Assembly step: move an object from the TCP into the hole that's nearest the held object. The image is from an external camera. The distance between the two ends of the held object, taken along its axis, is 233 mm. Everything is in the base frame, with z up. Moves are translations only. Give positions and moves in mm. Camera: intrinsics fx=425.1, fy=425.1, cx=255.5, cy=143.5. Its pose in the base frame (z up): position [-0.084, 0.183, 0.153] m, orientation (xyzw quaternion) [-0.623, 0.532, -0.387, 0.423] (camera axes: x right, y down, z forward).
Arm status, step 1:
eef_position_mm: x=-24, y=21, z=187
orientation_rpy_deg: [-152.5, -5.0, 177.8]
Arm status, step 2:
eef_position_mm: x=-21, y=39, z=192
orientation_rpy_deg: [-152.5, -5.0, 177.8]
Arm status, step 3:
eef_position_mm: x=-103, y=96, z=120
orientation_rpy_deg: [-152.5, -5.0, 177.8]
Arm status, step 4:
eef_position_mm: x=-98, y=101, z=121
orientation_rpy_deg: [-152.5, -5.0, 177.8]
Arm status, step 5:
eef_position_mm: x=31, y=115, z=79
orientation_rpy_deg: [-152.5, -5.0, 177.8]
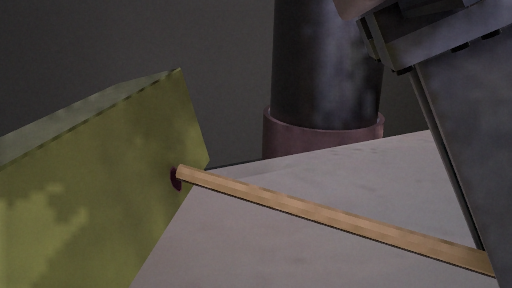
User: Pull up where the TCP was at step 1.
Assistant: x=-24, y=21, z=187
